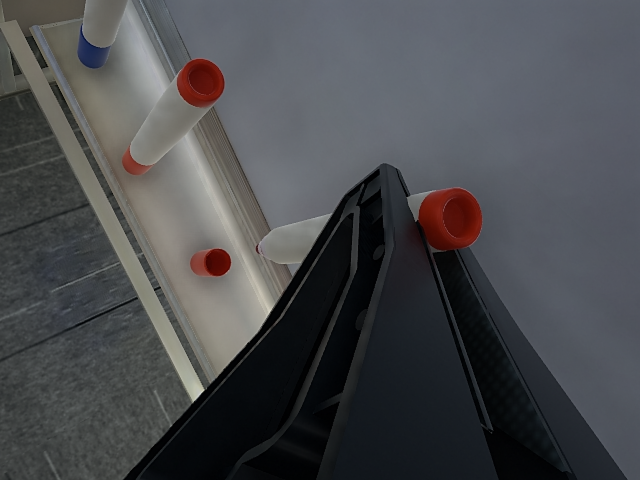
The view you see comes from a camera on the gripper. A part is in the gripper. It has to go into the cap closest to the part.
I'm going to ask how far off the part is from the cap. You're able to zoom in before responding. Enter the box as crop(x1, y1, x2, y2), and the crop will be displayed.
crop(170, 180, 310, 320)
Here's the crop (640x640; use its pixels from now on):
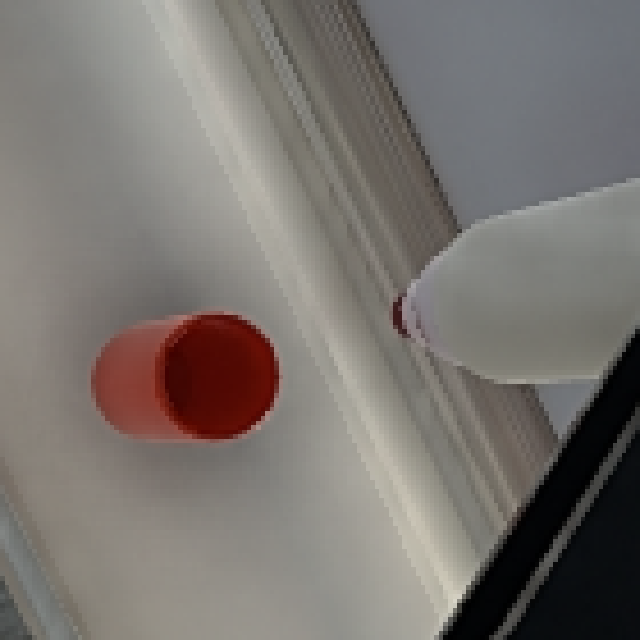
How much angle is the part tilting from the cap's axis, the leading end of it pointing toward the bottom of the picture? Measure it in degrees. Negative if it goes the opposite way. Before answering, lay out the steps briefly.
Leading end at x=401, y=316
30 mm back along its center line: x=572, y=290
If it were straight, that would be at x=573, y=298
The difference has a component of 8.5 px toward the top of the picture
At about 16.59 px/mm, that's 8.5 / 16.59 = 0.5 mm
Its back end leans asin(0.5 / 30) = 1° that way, so its leading end points toward the bottom of the picture
=> 1
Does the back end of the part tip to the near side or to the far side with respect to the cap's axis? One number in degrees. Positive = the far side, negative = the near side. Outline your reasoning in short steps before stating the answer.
Leading end at x=401, y=316
30 mm back along its center line: x=572, y=290
If it were straight, that would be at x=573, y=298
The difference has a component of 0.6 px to the near side
At about 15.14 px/mm, that's 0.6 / 15.14 = 0.0 mm
Its back end leans asin(0.0 / 30) = 0° that way
=> 0
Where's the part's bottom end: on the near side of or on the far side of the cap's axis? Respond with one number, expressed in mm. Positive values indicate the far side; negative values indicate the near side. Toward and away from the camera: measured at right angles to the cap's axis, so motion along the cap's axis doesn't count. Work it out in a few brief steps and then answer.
Leading end at x=401, y=316, cap at x=218, y=376
Gap along the axis ≈ 30.3 mm
Pushed straight in, it lands at x=275, y=330
Its miss has a component of 60.7 px to the far side
Scale that way ≈ 11.83 px/mm
Offset = 60.7 / 11.83 = 5.1 mm
=> 5.1
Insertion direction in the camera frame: [-0.45, 0.05, 0.89]
